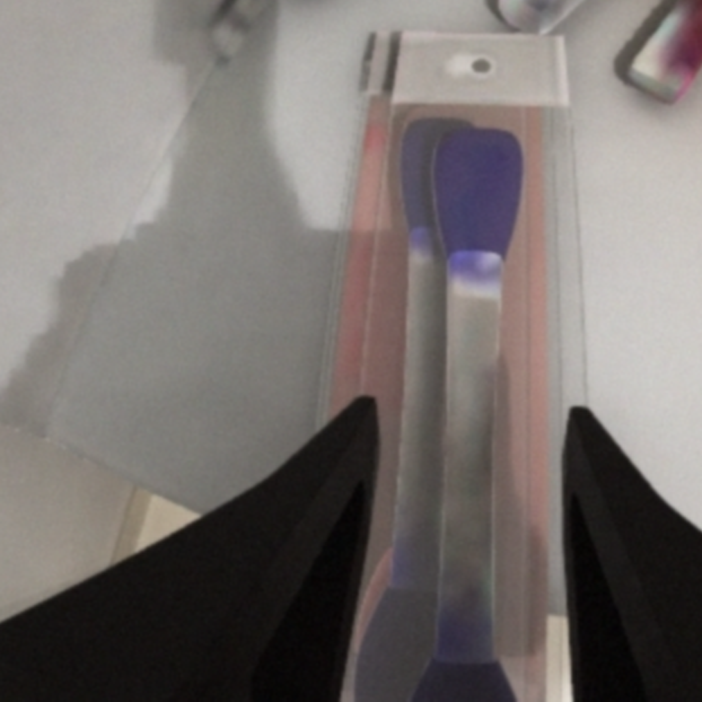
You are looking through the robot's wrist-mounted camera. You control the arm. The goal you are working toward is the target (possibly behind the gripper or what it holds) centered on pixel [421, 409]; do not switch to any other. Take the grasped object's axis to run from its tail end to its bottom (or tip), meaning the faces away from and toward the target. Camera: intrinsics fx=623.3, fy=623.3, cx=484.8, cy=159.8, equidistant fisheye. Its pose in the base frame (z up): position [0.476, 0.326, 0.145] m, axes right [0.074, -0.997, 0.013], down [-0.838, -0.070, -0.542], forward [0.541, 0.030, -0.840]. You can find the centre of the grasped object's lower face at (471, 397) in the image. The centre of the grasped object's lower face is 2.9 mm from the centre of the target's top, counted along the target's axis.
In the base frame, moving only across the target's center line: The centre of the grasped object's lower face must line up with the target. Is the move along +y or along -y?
+y
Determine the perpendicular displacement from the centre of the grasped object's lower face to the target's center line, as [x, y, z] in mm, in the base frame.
[-2.8, 9.7, 0.0]
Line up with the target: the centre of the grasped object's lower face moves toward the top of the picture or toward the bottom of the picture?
Down
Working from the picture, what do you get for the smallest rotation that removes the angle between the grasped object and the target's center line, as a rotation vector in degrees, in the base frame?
[0, -1, 0]
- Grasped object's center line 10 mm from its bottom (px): (471, 386)
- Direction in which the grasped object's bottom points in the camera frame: [-0.01, 0.56, 0.83]
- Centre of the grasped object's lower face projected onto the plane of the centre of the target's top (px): (472, 400)
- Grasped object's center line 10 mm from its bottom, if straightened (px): (471, 387)
